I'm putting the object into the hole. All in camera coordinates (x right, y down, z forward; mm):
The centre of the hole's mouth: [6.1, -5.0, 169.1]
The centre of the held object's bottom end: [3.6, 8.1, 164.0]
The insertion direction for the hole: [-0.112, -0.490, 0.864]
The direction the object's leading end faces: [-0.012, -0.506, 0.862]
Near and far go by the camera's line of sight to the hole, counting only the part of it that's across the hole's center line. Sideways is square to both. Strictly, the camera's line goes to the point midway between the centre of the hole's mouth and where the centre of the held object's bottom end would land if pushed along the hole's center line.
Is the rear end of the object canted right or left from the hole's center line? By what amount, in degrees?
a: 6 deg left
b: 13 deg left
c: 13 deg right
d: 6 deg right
a

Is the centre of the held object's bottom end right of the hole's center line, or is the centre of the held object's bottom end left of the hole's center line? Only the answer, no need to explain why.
left

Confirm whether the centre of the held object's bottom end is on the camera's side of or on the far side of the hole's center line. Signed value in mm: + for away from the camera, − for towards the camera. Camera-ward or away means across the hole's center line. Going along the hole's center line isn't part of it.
7.6
